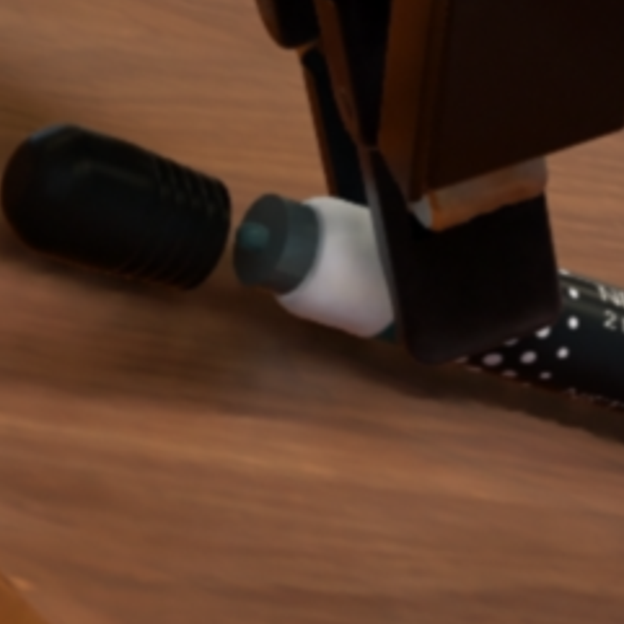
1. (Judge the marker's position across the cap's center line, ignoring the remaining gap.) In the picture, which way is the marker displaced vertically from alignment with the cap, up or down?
Up
